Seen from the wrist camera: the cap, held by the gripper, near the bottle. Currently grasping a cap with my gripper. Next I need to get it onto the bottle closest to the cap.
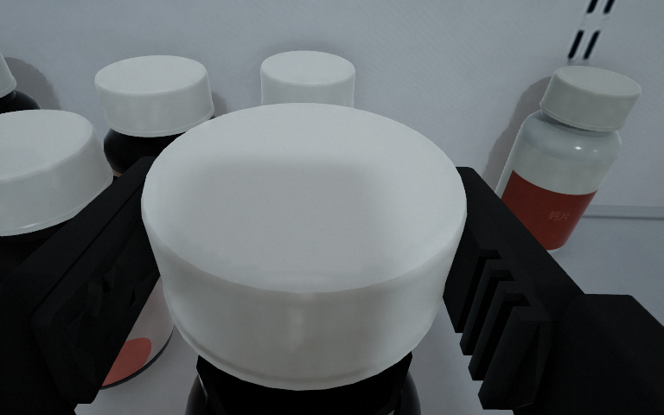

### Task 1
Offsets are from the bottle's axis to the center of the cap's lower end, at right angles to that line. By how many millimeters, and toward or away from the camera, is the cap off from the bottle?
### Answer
5 mm away from the camera.
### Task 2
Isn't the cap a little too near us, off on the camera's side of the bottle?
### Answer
No
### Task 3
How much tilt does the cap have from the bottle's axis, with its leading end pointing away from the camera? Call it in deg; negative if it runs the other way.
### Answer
0
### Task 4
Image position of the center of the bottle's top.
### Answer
[305, 336]
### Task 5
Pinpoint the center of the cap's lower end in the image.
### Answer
[307, 256]
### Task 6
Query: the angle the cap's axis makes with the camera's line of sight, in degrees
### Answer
43
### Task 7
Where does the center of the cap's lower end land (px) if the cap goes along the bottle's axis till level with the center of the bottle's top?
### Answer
[306, 316]
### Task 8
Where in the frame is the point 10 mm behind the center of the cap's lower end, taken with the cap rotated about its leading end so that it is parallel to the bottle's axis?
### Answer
[308, 214]
